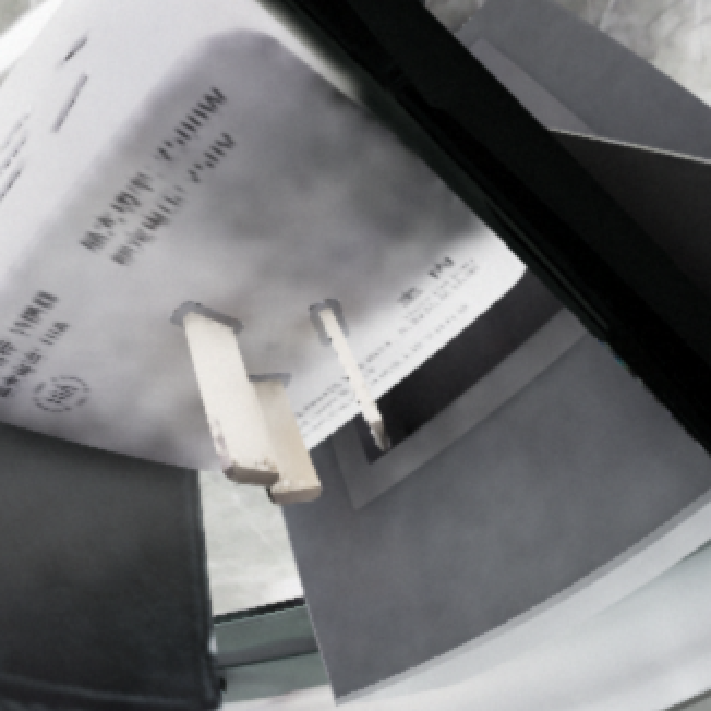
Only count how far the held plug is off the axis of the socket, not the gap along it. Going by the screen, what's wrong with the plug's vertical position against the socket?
It's low
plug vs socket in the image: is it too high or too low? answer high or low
low
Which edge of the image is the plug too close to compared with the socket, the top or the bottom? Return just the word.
bottom
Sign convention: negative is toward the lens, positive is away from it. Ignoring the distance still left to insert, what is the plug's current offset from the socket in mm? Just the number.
5
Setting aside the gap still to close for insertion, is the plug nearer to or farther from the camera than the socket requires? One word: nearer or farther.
farther
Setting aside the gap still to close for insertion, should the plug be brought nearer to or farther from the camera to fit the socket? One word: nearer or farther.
nearer
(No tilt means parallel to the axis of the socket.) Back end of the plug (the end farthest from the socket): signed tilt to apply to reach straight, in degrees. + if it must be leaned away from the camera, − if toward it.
7°
